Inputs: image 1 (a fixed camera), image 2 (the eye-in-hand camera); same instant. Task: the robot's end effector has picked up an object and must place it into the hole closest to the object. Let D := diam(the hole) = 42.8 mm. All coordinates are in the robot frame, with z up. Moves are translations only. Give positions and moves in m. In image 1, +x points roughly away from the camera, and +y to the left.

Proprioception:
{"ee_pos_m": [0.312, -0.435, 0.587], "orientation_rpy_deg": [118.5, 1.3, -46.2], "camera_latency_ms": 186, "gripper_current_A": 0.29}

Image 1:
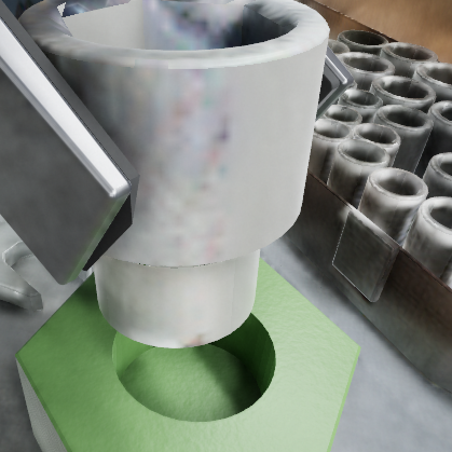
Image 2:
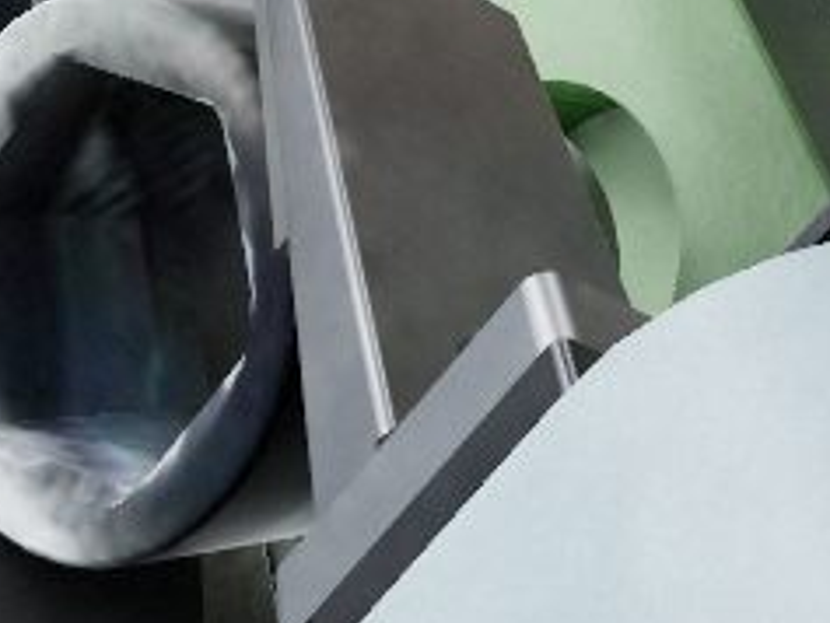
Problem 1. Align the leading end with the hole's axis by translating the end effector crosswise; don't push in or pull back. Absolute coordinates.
[0.308, -0.440, 0.587]
